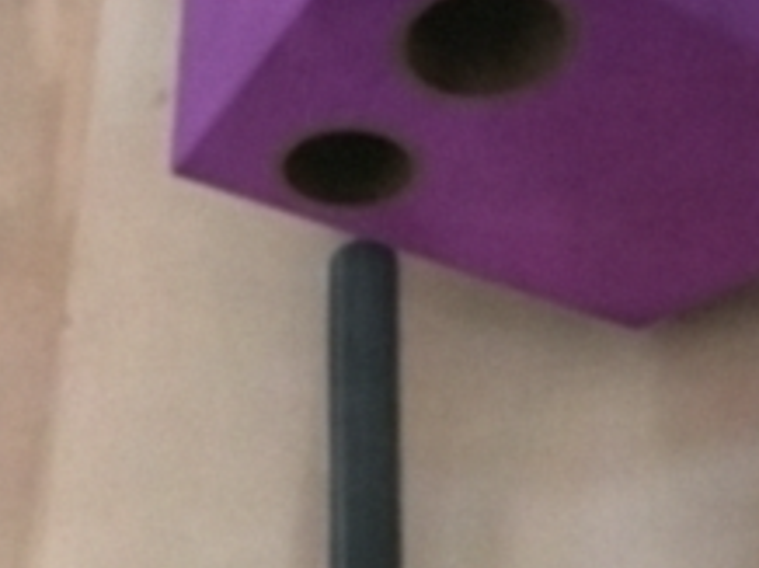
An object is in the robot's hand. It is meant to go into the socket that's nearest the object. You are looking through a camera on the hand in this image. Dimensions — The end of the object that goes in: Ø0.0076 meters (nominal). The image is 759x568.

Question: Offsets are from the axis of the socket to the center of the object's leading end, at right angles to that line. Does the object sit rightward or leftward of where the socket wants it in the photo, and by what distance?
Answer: Rightward, 1.9 mm
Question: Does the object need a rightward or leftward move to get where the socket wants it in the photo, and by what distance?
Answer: Leftward, 1.9 mm
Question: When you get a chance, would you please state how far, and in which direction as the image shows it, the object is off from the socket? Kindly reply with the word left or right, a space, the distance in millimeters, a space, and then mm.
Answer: right 1.9 mm
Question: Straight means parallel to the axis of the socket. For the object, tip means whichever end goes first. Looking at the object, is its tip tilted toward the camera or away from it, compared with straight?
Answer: toward
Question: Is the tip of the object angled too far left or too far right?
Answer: Too far left
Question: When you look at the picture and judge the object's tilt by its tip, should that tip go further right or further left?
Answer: The tip should go further right.
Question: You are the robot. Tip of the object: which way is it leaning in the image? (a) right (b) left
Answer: b
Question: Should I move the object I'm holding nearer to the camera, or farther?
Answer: I should move it farther.
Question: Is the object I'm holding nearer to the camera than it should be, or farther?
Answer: It's nearer than it should be.
